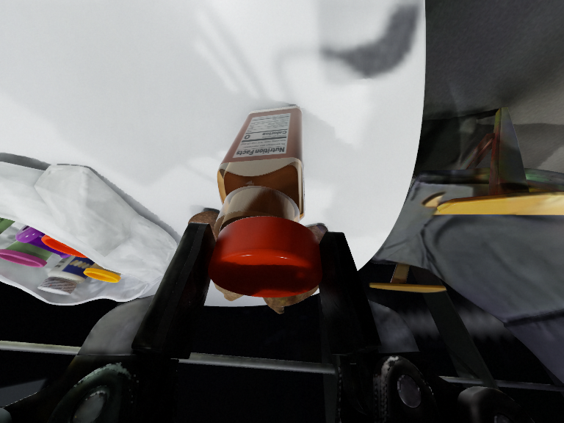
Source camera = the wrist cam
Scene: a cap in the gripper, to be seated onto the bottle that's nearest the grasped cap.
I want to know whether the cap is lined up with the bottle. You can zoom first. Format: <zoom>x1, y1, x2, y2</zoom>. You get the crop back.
<zoom>200, 130, 380, 310</zoom>
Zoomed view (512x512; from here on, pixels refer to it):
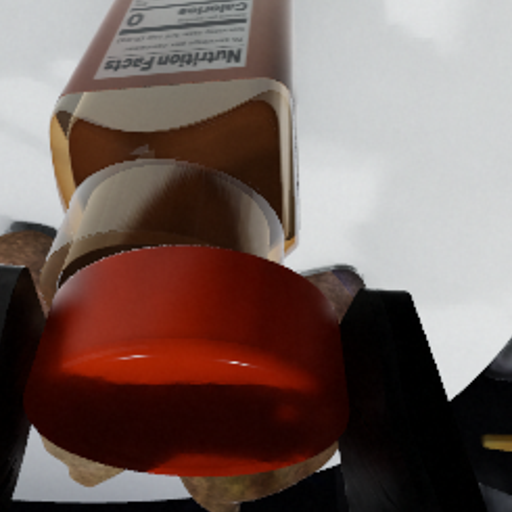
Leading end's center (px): (196, 335)
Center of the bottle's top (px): (162, 310)
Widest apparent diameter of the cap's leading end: 287 px
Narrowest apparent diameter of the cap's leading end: 150 px
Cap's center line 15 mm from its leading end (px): (190, 432)
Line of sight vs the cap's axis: 60°
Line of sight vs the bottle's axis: 59°
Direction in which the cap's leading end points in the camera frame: [0.01, -0.74, 0.67]
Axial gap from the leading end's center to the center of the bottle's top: 3 mm
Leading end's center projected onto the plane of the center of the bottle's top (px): (198, 319)
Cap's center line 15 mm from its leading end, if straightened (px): (184, 432)
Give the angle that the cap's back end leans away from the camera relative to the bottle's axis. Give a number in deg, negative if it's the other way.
-1
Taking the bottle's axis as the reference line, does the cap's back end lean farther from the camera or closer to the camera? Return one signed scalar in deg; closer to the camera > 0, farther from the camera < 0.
1
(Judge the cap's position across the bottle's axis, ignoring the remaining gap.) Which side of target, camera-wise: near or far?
Far.
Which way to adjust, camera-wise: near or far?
Near.
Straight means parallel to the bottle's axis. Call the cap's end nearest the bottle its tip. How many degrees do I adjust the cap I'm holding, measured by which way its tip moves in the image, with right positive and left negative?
3°
